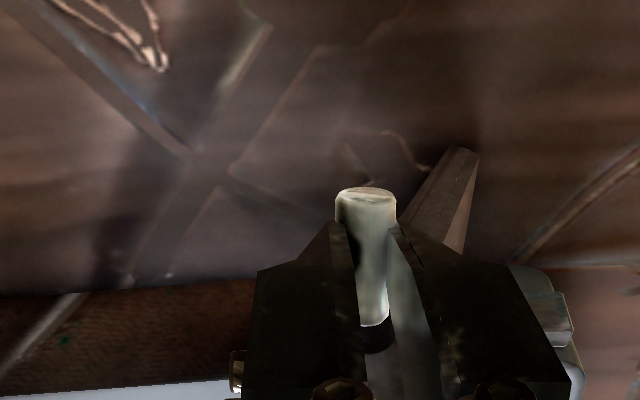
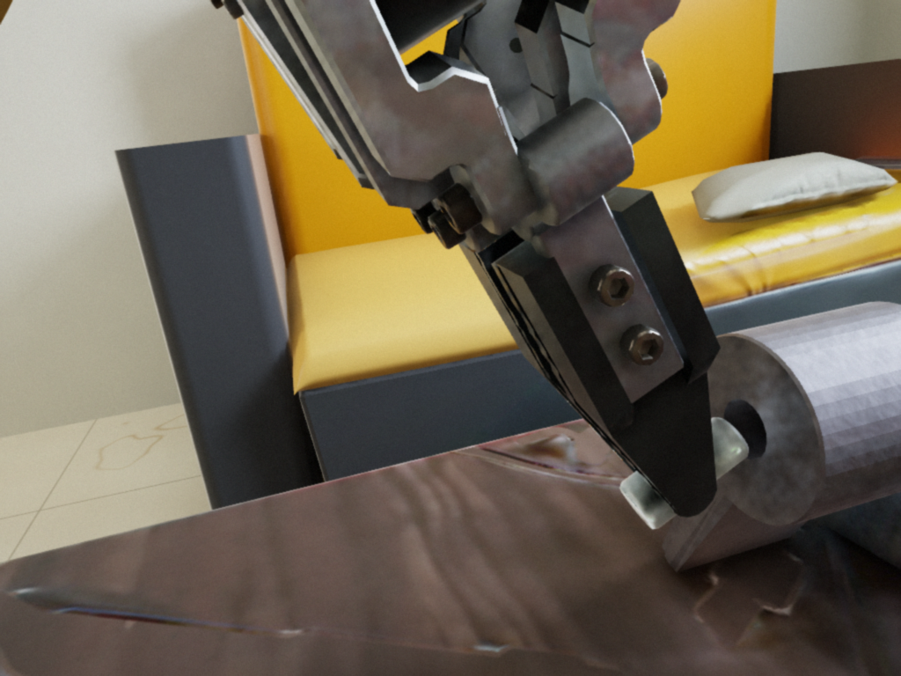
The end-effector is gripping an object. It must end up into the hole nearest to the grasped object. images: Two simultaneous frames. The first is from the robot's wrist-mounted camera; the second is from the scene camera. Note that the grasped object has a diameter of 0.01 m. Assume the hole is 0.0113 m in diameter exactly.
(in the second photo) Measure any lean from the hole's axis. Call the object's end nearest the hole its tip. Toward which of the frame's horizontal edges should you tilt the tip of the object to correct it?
Toward the bottom edge

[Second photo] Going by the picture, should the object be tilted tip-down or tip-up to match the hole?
tip-down

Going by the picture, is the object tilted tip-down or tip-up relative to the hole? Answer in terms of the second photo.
tip-up

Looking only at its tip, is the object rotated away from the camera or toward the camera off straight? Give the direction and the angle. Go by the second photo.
Toward the camera, 17°

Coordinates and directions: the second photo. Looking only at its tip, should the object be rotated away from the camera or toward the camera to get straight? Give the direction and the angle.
Away from the camera, 17°
